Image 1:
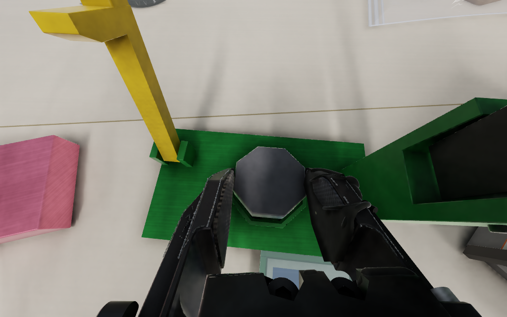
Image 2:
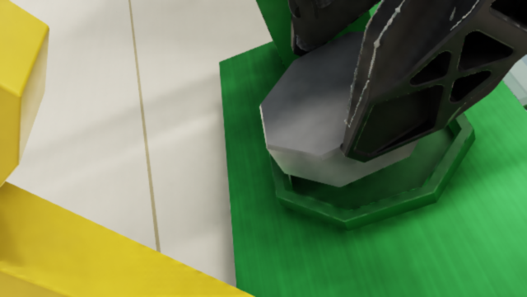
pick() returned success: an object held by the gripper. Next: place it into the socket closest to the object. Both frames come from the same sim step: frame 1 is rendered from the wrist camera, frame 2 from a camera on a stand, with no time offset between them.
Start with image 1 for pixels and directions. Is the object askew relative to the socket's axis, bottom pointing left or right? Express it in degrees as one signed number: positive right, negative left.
-1
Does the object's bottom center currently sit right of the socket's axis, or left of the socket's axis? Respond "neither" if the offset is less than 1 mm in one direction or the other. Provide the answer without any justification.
neither
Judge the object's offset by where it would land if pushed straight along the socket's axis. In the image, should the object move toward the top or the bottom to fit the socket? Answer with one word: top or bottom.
bottom
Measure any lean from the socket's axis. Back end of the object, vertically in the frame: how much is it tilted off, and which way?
7°, up
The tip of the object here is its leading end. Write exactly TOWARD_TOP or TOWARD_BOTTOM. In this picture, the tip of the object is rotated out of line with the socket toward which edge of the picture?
TOWARD_BOTTOM
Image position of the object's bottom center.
(268, 183)
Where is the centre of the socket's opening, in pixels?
(268, 186)
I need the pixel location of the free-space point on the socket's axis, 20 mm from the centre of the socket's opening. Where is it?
(270, 180)
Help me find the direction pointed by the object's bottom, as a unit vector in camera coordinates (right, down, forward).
[-0.01, 0.43, 0.90]
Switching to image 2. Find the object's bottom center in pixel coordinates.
(354, 119)
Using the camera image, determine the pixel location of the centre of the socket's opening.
(362, 136)
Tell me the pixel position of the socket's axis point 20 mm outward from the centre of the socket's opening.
(343, 81)
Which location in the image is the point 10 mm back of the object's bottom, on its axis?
(339, 92)
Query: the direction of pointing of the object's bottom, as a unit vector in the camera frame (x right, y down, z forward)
[0.47, 0.65, 0.60]
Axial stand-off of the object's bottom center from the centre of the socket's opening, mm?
7 mm
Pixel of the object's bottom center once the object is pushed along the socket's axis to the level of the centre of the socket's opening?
(360, 138)
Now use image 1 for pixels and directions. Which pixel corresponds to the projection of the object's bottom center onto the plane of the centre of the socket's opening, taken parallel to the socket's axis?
(267, 185)
